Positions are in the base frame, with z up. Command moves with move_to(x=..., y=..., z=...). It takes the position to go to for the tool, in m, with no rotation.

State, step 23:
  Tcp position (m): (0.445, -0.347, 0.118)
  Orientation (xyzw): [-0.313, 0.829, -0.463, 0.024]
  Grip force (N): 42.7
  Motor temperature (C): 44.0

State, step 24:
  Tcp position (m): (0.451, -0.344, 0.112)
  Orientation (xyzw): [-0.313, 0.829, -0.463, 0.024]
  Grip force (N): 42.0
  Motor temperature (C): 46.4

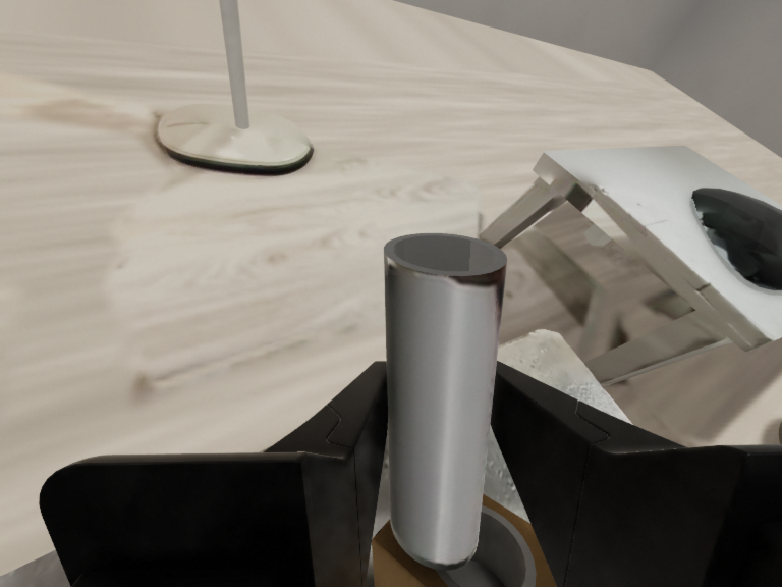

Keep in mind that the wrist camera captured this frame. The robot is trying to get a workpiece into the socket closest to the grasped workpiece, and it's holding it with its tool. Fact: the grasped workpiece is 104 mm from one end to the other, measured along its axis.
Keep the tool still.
move_to(x=0.451, y=-0.344, z=0.112)
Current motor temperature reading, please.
46.4 C
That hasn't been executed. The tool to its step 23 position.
move_to(x=0.445, y=-0.347, z=0.118)
